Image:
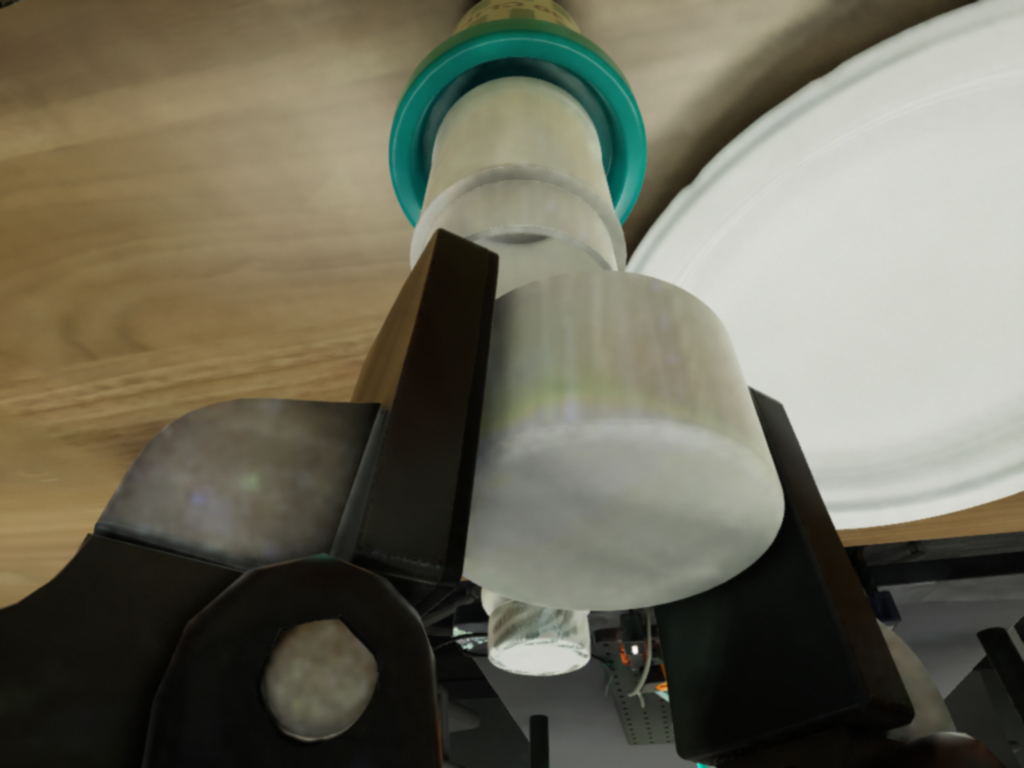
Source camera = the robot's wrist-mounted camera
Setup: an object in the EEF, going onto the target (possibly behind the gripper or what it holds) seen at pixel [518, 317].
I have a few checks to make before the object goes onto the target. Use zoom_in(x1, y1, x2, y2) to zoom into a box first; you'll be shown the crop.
zoom_in(310, 40, 920, 650)
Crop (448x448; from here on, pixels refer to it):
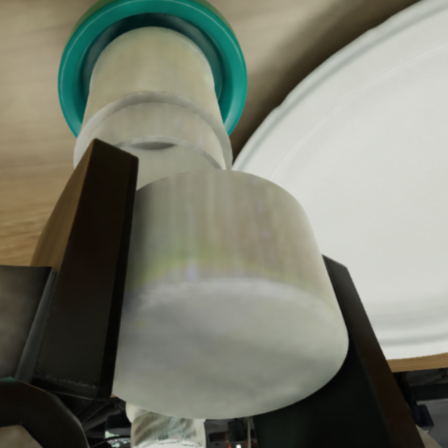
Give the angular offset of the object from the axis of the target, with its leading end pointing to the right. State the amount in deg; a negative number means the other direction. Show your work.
Leading end at [203, 255]
20 mm back along its center line: [214, 370]
If it were straight, that would be at [215, 370]
The difference has a component of 1.7 px to the left
At about 8.07 px/mm, that's 1.7 / 8.07 = 0.2 mm
Its tail end leans asin(0.2 / 20) = 1° that way, so its leading end points to the right
Final answer: 1
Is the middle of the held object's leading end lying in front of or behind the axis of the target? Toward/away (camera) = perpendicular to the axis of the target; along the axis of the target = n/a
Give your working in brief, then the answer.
Leading end at [203, 255], target at [152, 204]
Gap along the axis ≈ 18.0 mm
Pushed straight on, it lands at [196, 184]
Its miss has a component of 16.7 px toward the viewer
Scale that way ≈ 4.19 px/mm
Offset = 16.7 / 4.19 = 4.0 mm
Final answer: In front
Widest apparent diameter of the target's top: 154 px
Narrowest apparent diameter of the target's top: 120 px
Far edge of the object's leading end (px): [202, 317]
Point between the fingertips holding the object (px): [193, 242]
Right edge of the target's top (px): [231, 199]
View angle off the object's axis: 46 degrees
